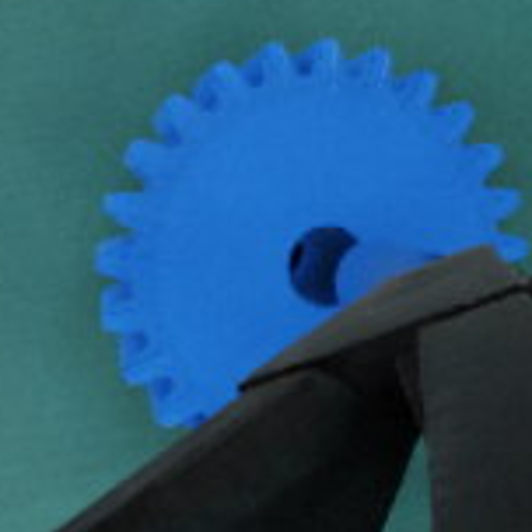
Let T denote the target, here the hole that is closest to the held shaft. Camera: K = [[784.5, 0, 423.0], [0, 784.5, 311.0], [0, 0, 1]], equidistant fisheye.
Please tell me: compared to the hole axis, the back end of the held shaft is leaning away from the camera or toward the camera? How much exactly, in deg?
Can't tell exactly from this view: somewhere between 6.0° toward and 35.0° away. I'd look again from closer, or from another side.
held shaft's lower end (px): (369,279)
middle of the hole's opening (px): (328,267)
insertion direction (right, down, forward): [-0.39, -0.15, 0.91]
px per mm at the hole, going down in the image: 5.7
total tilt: 9.3°
